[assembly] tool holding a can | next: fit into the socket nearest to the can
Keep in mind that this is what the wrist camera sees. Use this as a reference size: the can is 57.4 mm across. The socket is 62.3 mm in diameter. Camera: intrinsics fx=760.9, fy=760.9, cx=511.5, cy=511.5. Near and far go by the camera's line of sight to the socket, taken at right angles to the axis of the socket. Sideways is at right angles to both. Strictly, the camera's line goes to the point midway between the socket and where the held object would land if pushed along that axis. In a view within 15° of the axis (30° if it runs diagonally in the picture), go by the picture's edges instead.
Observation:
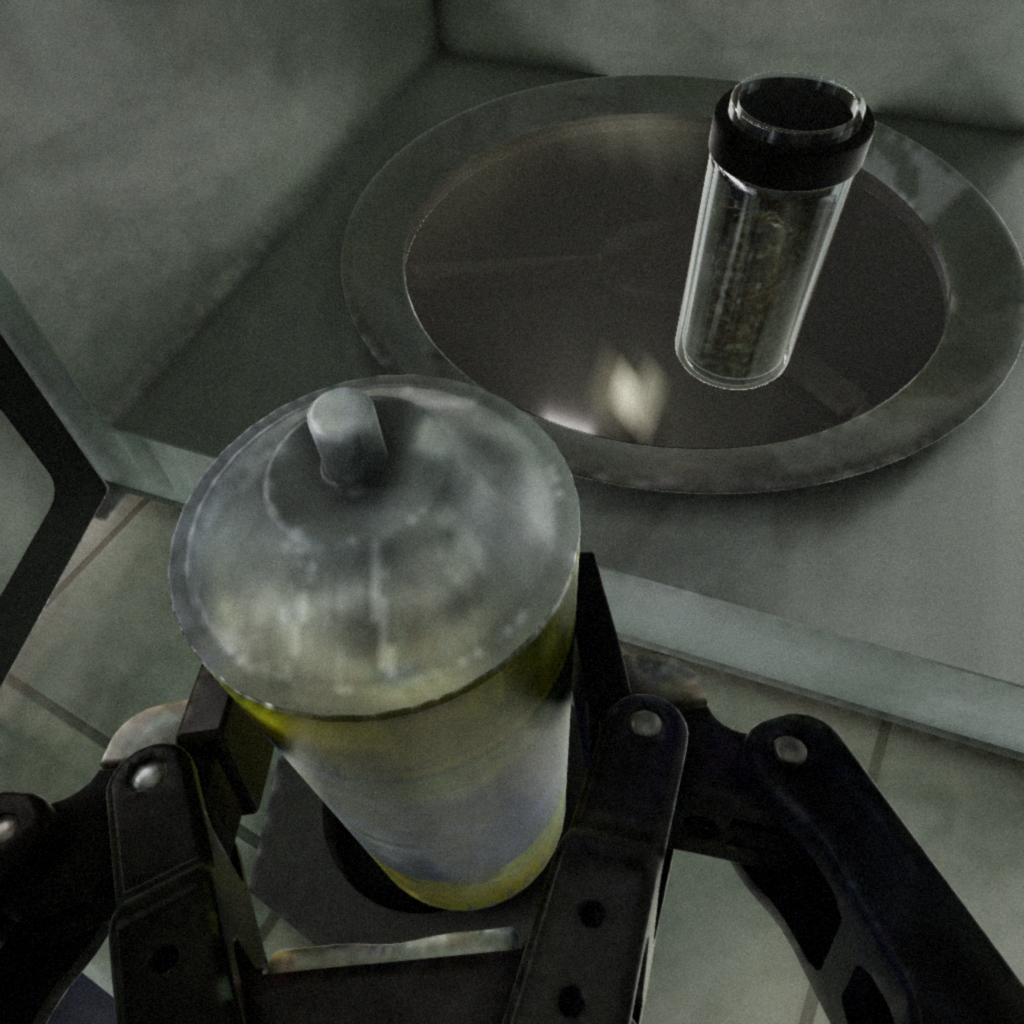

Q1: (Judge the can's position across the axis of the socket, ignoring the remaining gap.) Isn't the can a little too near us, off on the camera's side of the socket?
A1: Yes
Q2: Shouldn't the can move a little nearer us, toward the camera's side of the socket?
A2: No
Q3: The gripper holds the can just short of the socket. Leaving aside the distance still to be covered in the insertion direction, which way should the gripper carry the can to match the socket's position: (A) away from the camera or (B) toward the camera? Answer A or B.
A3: A
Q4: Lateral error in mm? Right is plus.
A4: 10 mm
